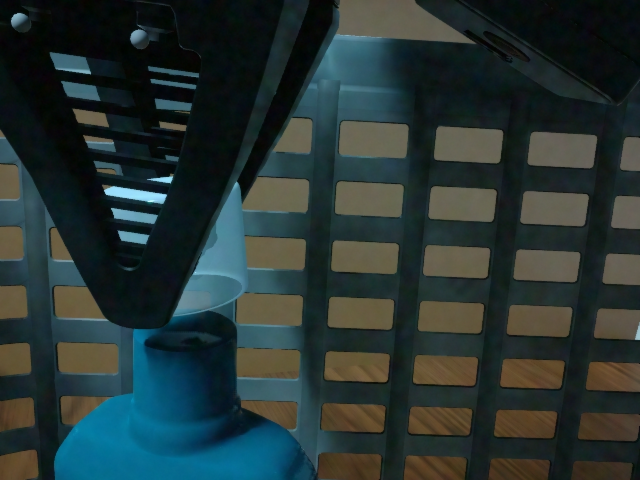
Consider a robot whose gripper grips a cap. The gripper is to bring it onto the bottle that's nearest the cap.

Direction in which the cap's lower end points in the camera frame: [0.06, 0.97, 0.25]
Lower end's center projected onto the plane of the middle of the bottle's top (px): (182, 328)

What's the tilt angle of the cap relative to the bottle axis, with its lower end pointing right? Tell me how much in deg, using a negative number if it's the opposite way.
6

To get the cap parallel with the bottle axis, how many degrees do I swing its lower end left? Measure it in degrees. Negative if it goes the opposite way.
6

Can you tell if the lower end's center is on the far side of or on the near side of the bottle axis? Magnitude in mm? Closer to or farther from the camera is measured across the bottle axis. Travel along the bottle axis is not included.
1.7 mm to the near side

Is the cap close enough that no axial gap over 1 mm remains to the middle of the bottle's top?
No

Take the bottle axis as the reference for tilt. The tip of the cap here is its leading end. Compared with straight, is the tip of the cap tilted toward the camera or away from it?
The tip is tilted 2° toward the camera.
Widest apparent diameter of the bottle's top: 104 px
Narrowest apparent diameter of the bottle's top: 41 px

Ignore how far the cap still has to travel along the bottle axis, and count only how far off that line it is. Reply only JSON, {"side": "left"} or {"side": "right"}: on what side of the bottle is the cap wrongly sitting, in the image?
{"side": "left"}

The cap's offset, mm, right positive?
-0.9 mm
